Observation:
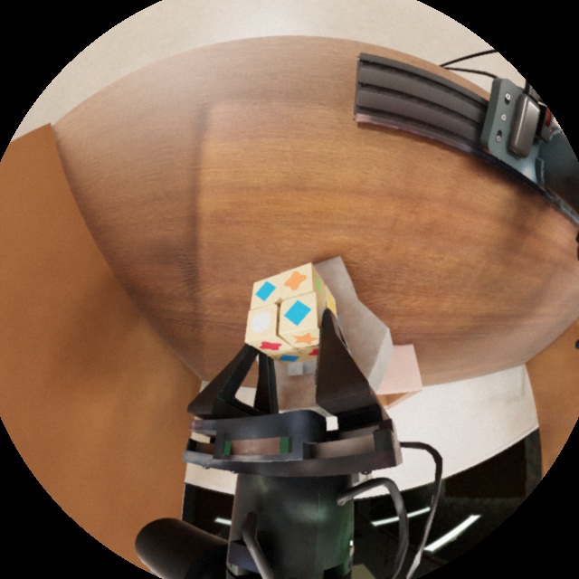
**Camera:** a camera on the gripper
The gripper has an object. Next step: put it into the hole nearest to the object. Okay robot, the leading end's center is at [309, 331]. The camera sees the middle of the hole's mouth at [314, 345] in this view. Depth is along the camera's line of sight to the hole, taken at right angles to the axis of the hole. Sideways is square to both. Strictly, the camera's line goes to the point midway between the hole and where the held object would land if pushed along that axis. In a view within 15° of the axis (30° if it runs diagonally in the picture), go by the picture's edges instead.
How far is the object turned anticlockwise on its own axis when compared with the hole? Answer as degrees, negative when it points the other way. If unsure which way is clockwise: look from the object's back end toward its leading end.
1

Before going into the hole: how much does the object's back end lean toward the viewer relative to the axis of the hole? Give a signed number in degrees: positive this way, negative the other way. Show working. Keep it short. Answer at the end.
If it were straight, the object would be seen about 38° from end-on
It's seen about 34° from end-on
Its back end leans 38 - 34 = 4° toward the viewer, so its leading end points away from the viewer
Answer: 4
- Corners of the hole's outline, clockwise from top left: [290, 326], [340, 314], [345, 367], [287, 376]
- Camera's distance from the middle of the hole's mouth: 19.6 cm
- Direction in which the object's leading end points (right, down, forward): [0.47, 0.54, 0.70]
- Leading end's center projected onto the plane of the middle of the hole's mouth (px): [318, 342]
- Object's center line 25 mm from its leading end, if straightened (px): [295, 316]
